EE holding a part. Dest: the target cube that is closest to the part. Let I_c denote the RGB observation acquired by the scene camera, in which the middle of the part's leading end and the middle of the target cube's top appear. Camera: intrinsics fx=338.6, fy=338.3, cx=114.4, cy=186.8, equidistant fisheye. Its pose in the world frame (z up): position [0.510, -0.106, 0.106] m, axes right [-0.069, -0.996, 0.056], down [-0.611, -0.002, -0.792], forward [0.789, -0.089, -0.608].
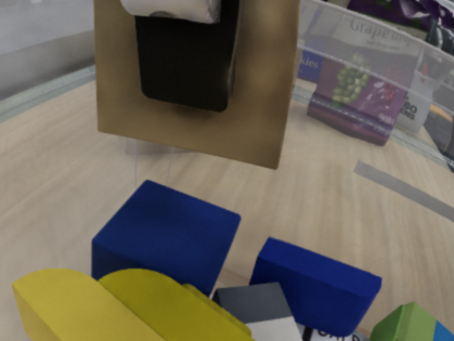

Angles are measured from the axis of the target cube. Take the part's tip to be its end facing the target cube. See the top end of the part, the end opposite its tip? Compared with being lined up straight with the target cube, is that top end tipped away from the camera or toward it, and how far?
Away from the camera, 6 degrees.
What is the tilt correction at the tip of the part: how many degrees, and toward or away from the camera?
6° away from the camera
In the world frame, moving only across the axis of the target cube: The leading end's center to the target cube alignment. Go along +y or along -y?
+y
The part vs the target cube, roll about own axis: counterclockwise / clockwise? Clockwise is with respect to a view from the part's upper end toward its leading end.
Clockwise
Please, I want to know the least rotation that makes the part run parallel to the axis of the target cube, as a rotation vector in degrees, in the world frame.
[6, -8, 0]
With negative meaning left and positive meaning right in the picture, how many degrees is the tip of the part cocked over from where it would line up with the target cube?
8°
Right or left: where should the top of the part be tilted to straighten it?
right
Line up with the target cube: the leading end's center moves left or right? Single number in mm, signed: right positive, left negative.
-2.4
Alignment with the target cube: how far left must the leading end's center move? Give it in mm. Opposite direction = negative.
2.4
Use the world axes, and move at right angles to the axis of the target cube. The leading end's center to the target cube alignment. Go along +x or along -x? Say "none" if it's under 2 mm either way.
none
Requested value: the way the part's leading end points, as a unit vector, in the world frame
[-0.14, -0.10, -0.98]
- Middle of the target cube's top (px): [173, 226]
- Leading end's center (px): [203, 121]
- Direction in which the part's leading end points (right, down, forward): [0.05, 0.87, 0.50]
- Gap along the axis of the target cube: 49.3 mm
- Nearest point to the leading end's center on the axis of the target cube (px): [196, 119]
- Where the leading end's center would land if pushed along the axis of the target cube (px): [179, 227]
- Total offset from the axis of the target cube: 2.4 mm
